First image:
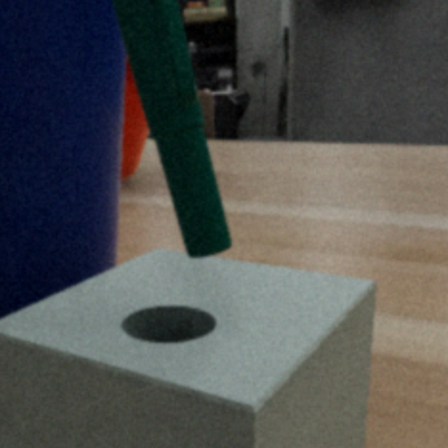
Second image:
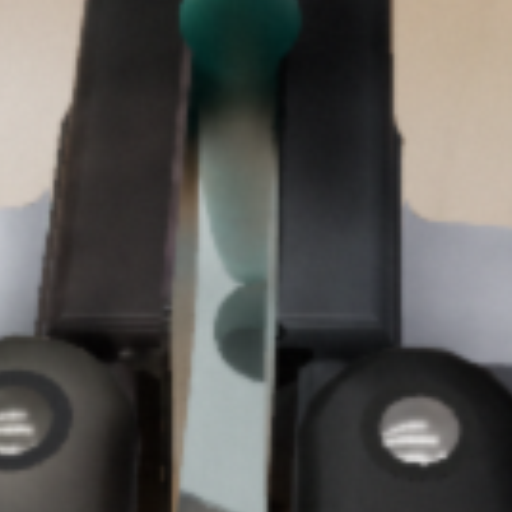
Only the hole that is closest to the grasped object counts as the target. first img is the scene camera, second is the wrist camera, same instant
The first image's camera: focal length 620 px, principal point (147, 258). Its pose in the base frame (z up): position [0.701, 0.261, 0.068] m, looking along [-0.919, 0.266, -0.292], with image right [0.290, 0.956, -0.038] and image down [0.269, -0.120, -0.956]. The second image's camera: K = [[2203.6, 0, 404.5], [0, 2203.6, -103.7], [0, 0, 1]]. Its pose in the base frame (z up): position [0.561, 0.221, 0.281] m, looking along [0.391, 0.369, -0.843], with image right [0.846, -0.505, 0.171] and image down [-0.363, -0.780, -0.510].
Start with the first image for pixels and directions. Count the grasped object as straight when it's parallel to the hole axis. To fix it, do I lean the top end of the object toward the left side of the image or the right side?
Right side

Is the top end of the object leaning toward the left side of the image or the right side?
Left side

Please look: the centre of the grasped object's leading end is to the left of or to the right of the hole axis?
Right

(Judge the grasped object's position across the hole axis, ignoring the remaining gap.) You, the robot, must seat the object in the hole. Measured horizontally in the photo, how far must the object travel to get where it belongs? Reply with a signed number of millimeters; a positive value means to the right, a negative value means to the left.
-5.7 mm

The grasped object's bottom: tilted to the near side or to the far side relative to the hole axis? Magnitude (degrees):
9° to the near side

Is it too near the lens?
No
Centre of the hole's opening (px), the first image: (168, 323)
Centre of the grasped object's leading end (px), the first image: (210, 253)
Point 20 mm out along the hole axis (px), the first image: (164, 170)
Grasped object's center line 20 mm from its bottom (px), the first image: (170, 101)
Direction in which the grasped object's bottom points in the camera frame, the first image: [0.26, 0.96, 0.12]
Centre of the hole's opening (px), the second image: (267, 330)
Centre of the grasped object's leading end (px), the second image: (248, 259)
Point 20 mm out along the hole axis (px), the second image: (288, 267)
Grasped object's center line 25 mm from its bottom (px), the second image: (247, 230)
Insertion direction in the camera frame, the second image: [-0.17, 0.51, 0.84]
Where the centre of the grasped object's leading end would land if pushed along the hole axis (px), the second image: (240, 286)
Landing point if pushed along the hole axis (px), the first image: (211, 315)

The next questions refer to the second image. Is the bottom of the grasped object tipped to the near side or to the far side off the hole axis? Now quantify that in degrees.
16° to the far side
